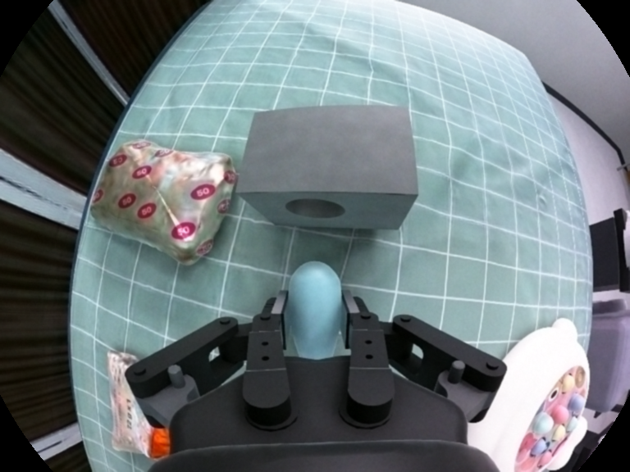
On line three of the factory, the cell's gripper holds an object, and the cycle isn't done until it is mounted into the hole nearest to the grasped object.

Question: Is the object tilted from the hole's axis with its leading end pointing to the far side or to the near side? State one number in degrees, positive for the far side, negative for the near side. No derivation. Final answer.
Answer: -3
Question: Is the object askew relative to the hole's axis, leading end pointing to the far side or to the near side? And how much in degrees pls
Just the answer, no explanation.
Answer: 3° to the near side
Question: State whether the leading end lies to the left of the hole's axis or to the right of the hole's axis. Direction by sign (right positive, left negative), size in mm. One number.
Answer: 2.1
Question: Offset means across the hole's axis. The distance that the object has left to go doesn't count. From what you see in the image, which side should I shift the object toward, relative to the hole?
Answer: The left
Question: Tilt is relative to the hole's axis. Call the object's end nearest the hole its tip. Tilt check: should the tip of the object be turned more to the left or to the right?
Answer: right
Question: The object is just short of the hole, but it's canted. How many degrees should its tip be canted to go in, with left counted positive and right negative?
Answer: -6°
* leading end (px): x=314, y=261
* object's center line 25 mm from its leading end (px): x=315, y=303
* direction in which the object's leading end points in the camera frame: [-0.02, -0.99, 0.17]
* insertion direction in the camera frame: [0.08, -0.97, 0.22]
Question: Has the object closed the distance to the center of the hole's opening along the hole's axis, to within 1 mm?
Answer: no
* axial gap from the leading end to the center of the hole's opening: 31.5 mm
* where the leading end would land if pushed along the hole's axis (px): x=318, y=211
